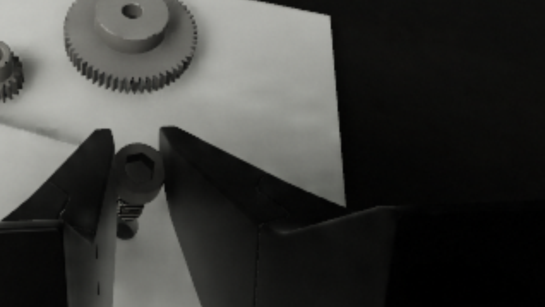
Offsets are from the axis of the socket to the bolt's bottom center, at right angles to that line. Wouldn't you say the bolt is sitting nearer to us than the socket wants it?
Yes
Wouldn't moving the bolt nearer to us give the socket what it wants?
No
